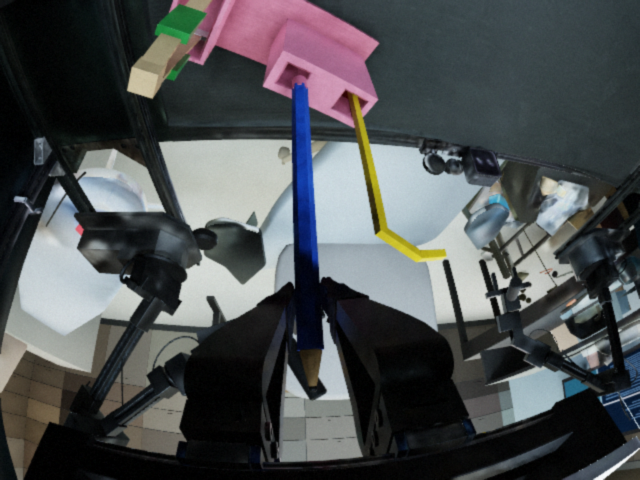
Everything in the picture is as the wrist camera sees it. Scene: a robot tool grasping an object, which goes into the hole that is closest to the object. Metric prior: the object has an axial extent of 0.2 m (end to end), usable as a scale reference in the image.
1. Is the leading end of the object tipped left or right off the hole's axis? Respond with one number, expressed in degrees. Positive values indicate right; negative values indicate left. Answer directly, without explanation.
-1
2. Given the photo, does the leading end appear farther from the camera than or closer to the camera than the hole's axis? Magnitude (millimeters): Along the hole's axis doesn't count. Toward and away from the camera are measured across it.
0.5 mm closer
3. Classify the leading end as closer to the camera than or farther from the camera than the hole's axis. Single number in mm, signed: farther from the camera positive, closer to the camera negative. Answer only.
-0.5
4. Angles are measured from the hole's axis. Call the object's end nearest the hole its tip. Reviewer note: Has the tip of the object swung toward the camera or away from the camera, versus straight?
The tip has swung 6° toward the camera.
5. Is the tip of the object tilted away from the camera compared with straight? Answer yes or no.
no
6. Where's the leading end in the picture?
(299,80)
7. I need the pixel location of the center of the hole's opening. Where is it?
(292,78)
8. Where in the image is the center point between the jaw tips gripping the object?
(307,287)
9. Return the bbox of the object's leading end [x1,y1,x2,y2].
[292, 74, 306, 86]
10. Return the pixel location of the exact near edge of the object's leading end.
(299,74)
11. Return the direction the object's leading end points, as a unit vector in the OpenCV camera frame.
[-0.06, -0.89, 0.45]
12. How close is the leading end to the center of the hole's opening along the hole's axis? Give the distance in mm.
4.6 mm
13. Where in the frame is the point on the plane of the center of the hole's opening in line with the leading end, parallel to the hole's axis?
(299,77)
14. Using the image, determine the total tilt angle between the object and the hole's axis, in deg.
7
